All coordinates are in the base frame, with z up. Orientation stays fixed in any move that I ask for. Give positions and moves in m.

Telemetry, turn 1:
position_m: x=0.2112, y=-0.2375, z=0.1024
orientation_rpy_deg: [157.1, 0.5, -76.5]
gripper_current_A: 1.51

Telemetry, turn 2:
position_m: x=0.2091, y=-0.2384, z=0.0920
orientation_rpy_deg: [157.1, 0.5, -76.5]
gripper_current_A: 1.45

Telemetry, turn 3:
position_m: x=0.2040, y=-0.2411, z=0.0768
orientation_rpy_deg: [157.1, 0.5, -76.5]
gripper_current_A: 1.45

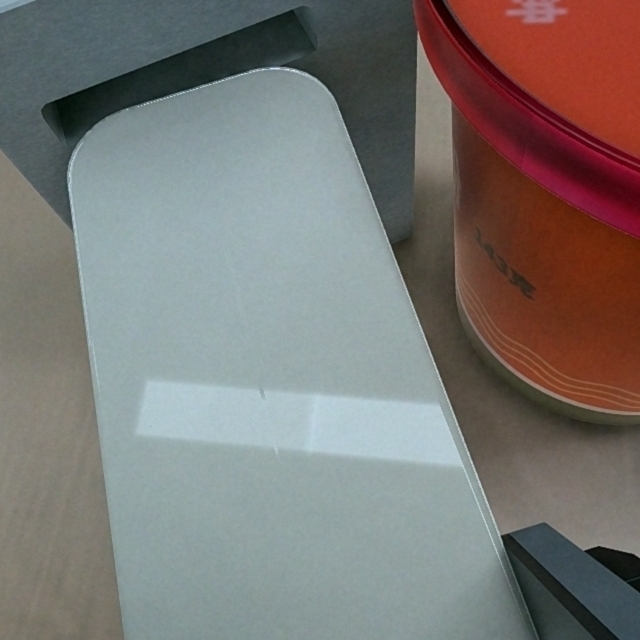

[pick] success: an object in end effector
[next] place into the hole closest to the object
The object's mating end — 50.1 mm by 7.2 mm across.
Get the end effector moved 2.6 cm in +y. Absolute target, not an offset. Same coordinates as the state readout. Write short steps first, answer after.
Now at x=0.2040, y=-0.2411, z=0.0768
Move by x=0.0000, y=0.0260, z=0.0000
x: 0.2040 + 0.0000 = 0.2040
y: -0.2411 + 0.0260 = -0.2151
z: 0.0768 + 0.0000 = 0.0768
So: x=0.2040, y=-0.2151, z=0.0768

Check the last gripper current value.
1.45 A
